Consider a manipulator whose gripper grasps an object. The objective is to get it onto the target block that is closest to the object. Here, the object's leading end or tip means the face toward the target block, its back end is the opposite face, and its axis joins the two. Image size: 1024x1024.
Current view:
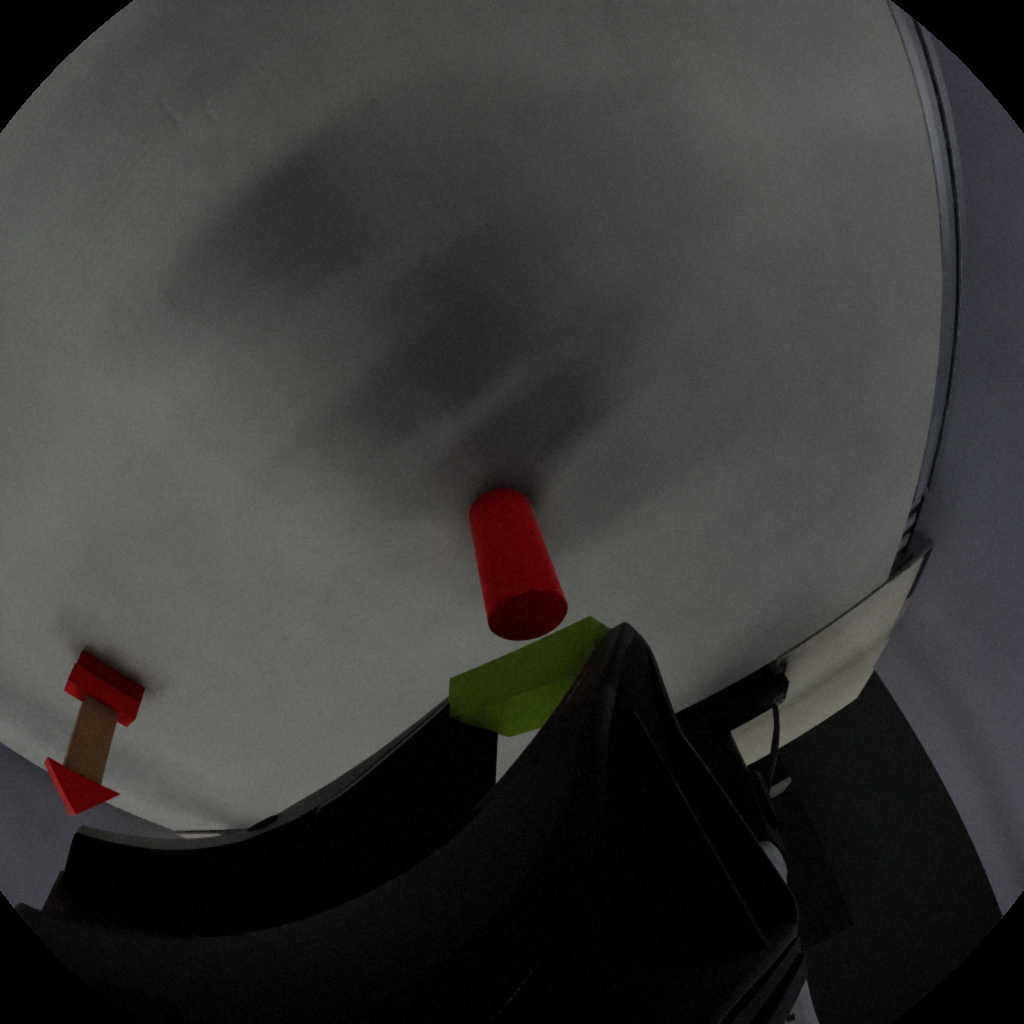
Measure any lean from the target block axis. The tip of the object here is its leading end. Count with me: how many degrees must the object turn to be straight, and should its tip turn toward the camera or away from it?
4.1 degrees, away from the camera.
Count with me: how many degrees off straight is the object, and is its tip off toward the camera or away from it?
4.1 degrees, toward the camera.
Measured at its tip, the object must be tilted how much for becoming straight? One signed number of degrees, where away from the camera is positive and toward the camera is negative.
+4.1°
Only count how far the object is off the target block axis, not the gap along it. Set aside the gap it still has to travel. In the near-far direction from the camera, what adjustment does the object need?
Move it nearer the camera.
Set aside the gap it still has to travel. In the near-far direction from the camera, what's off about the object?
It's too far from the camera.
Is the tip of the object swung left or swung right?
It's swung right.
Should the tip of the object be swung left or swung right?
It should be swung left.
